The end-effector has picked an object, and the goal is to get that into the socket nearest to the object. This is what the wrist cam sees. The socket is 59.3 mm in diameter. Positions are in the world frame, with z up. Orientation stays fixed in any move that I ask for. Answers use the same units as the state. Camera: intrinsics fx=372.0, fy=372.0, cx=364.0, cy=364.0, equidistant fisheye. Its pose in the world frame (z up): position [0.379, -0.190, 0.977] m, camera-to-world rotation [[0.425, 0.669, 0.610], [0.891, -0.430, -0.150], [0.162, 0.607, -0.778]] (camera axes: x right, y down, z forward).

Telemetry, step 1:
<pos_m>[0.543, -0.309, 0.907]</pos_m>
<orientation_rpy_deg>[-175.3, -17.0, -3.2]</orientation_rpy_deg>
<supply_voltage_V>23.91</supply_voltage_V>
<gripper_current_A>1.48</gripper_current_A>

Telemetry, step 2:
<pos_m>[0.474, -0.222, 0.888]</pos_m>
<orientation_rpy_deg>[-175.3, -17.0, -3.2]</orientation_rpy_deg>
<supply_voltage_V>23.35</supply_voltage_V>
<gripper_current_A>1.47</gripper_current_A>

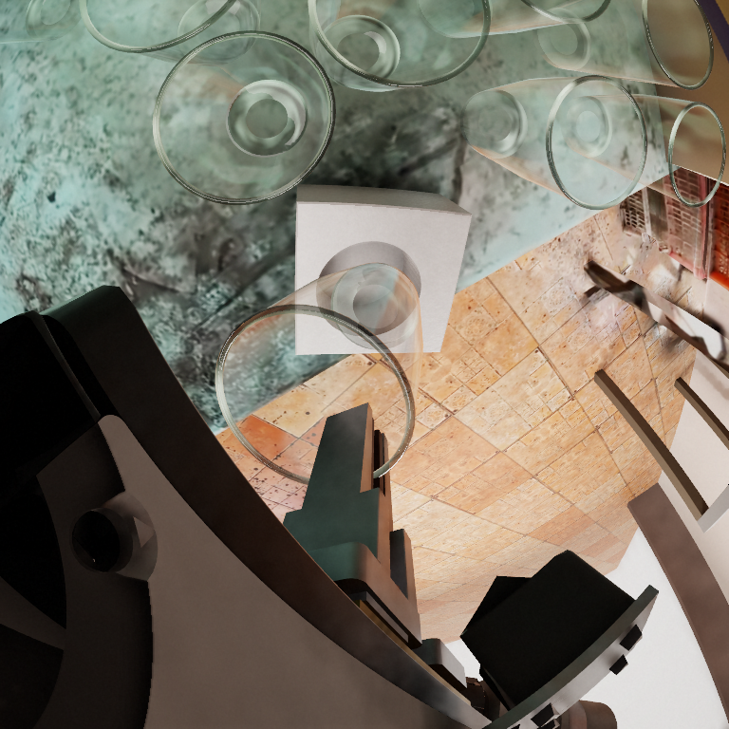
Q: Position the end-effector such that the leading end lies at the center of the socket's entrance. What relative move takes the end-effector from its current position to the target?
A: [-0.003, -0.001, -0.011]
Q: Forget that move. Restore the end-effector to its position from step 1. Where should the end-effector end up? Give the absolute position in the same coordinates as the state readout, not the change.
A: [0.543, -0.309, 0.907]
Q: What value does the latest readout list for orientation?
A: [-175.3, -17.0, -3.2]
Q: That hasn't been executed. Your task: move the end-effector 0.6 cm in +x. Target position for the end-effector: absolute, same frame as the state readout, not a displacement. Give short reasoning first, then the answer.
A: Now at [0.474, -0.222, 0.888]
Move by [0.006, 0.000, 0.000]
x: 0.474 + 0.006 = 0.480
y: -0.222 + 0.000 = -0.222
z: 0.888 + 0.000 = 0.888
So: [0.480, -0.222, 0.888]
